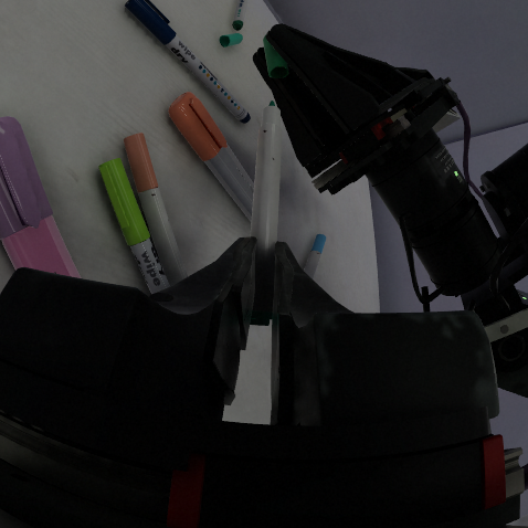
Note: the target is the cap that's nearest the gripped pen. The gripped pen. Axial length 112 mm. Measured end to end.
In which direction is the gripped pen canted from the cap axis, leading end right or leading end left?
Right

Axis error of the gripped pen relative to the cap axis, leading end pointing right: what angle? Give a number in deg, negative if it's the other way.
10

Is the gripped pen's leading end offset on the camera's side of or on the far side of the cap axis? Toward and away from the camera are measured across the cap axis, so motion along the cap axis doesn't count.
Camera's side

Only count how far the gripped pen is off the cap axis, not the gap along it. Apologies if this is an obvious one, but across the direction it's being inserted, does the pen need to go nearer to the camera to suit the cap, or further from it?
further
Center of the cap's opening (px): (279, 72)
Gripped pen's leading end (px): (272, 100)
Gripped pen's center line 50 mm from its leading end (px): (266, 187)
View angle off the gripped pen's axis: 53°
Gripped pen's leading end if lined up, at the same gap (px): (284, 103)
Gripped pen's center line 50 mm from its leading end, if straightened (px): (285, 187)
